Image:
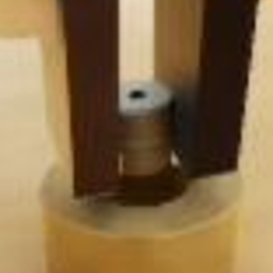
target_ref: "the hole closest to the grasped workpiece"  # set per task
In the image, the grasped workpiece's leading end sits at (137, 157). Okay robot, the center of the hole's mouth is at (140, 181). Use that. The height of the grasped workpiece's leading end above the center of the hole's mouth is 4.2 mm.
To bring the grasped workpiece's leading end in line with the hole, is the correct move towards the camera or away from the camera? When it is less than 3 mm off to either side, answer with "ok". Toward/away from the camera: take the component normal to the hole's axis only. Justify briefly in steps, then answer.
Lower end at (137, 157), hole at (140, 181)
Gap along the axis ≈ 4.2 mm
Pushed straight in, it lands at (137, 182)
Its miss has a component of 0.5 px towards the camera
Scale that way ≈ 3.14 px/mm
Offset = 0.5 / 3.14 = 0.2 mm
So: ok
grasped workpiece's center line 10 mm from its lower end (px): (137, 97)
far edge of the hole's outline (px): (141, 158)
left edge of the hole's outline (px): (90, 182)
